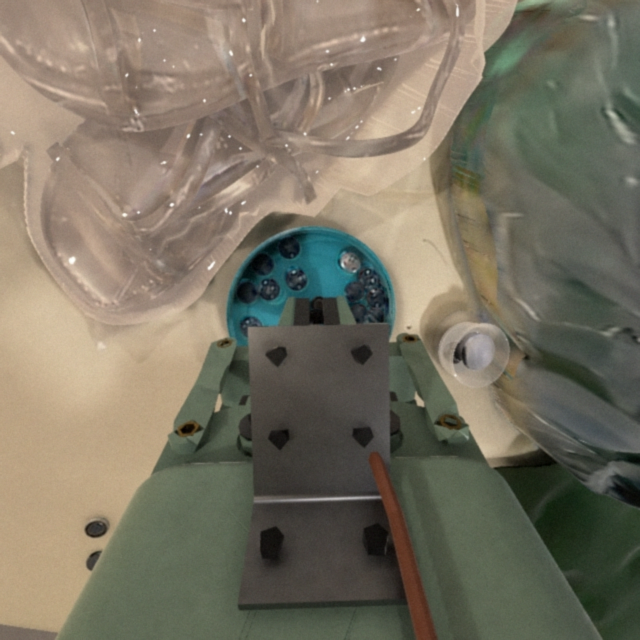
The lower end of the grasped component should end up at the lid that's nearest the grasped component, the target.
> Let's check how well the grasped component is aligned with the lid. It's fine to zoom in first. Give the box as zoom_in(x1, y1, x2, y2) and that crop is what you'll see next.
zoom_in(160, 170, 490, 500)
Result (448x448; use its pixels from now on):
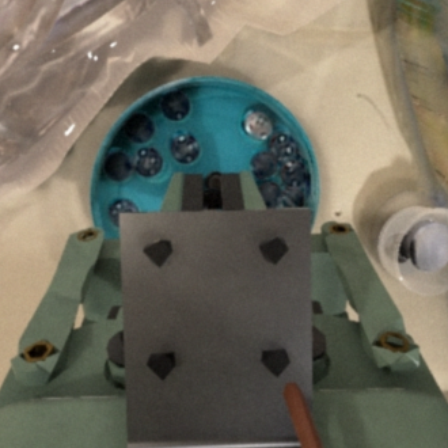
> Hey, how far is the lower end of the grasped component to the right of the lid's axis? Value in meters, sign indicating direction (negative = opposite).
-0.0009
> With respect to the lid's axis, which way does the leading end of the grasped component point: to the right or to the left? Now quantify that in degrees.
Unclear from this view: somewhere between 10 deg left and 29 deg right. A closer look or another angle would help.
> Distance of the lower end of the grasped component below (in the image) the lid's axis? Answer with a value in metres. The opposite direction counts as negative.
0.0004
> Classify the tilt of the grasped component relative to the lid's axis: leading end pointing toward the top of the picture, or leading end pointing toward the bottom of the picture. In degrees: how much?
Hard to tell from this view: somewhere between 41 deg up and 2 deg up. A closer look or another angle would help.
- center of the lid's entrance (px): x=211, y=197
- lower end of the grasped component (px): x=212, y=200
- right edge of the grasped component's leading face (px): x=228, y=201
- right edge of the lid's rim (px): x=317, y=193
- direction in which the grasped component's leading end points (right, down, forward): [-0.03, -0.54, 0.84]
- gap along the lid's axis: 0.0055 m
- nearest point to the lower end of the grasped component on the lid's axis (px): x=214, y=199
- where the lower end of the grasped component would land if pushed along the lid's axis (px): x=209, y=198
